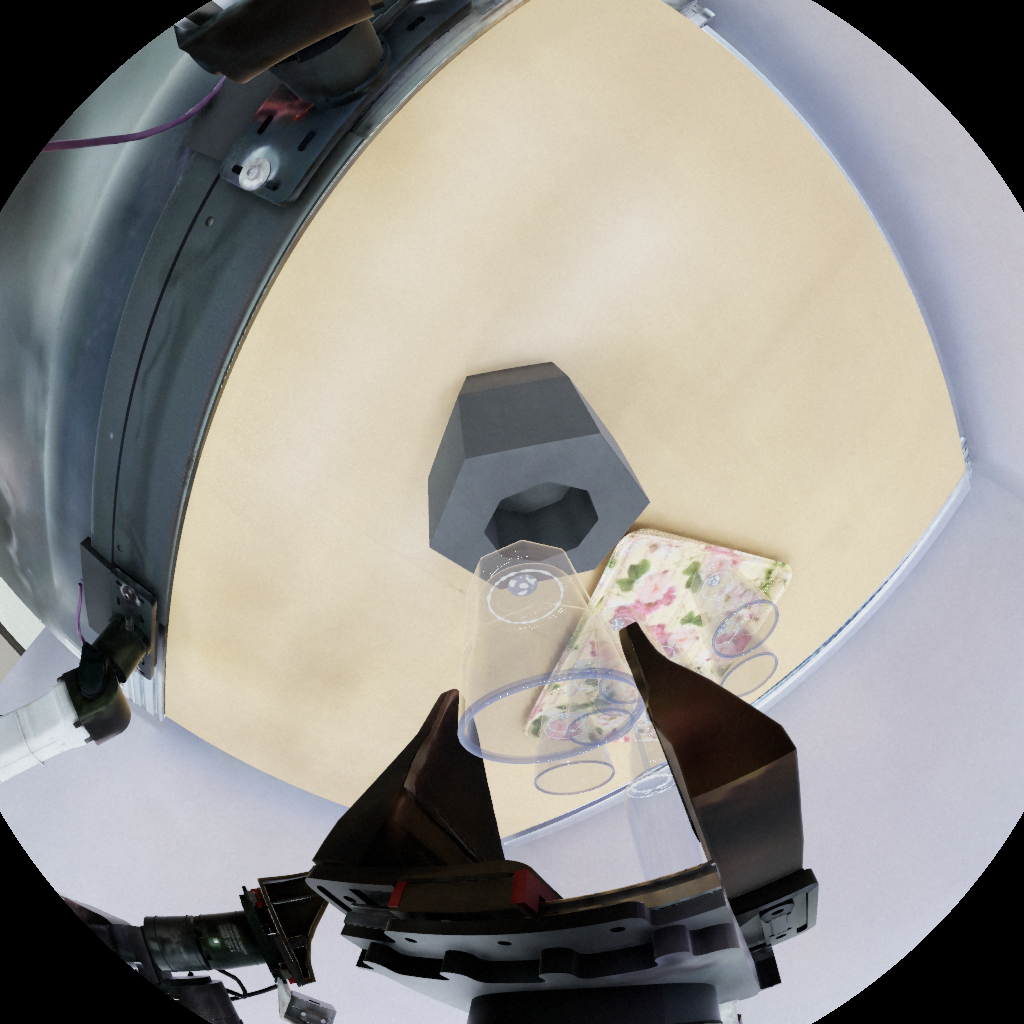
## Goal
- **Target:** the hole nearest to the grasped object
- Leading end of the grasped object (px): (522, 581)
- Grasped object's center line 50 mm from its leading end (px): (543, 674)
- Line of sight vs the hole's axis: 49.6°
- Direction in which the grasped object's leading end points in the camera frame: [-0.13, -0.55, 0.82]
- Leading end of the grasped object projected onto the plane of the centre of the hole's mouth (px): (510, 529)
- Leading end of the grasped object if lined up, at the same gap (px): (557, 577)
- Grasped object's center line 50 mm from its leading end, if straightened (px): (544, 686)
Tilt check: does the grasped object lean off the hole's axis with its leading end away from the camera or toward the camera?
Away
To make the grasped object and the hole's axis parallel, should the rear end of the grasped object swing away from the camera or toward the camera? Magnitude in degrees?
Away, 12.2°
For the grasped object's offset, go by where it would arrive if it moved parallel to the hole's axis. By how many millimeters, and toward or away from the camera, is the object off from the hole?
3.2 mm toward the camera.
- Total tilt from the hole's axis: 12.2°
